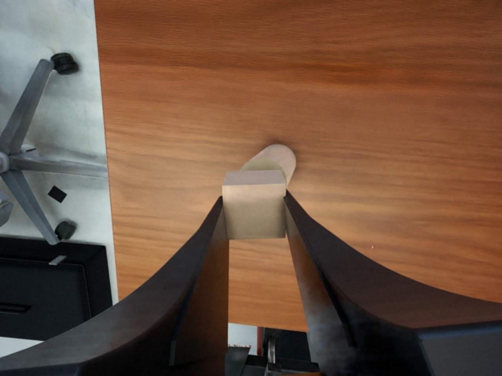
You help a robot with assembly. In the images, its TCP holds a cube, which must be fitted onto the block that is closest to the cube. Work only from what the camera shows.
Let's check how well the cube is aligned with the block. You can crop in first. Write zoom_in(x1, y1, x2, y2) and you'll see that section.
zoom_in(200, 120, 320, 240)
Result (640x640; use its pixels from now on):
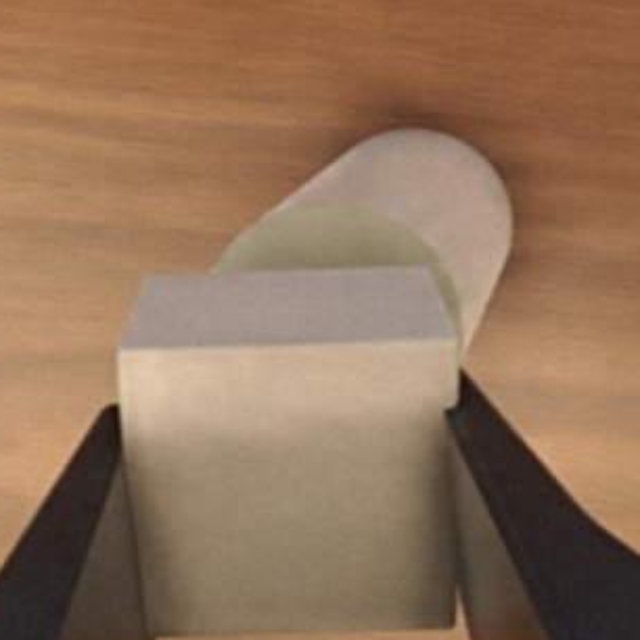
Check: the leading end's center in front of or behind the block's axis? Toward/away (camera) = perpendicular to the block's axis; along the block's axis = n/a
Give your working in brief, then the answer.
Leading end at (289,396), block at (330,333)
Gap along the axis ≈ 15.3 mm
Pushed straight on, it lands at (296,354)
Its miss has a component of 25.6 px away from the viewer
Scale that way ≈ 8.09 px/mm
Offset = 25.6 / 8.09 = 3.2 mm
So: Behind
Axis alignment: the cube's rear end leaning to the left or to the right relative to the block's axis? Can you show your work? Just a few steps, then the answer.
Leading end at (289,396)
20 mm back along its center line: (291,464)
If it were straight, that would be at (277,463)
The difference has a component of 14.1 px to the right
At about 10.48 px/mm, that's 14.1 / 10.48 = 1.3 mm
Its rear end leans asin(1.3 / 20) = 4° that way, so its leading end points to the left
So: Right
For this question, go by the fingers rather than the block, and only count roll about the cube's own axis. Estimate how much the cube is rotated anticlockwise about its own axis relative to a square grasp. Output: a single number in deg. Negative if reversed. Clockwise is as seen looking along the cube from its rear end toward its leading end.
-5
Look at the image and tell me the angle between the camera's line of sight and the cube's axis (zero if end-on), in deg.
19
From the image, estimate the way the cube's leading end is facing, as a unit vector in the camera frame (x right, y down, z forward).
[0.00, -0.30, 0.95]
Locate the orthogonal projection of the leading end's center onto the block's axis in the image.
(326,373)
